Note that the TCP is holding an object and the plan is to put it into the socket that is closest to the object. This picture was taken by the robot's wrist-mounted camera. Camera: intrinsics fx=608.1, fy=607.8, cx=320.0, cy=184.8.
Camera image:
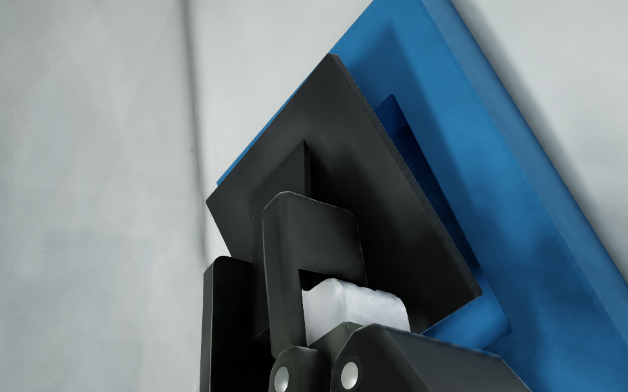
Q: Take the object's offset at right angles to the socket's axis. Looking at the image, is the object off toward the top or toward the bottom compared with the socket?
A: It's off toward the top of the image.
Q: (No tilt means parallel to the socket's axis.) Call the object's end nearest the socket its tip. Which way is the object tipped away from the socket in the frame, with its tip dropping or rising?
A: rising
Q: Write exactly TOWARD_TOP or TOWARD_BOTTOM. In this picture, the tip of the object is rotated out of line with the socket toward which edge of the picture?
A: TOWARD_TOP
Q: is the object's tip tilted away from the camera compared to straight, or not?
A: yes
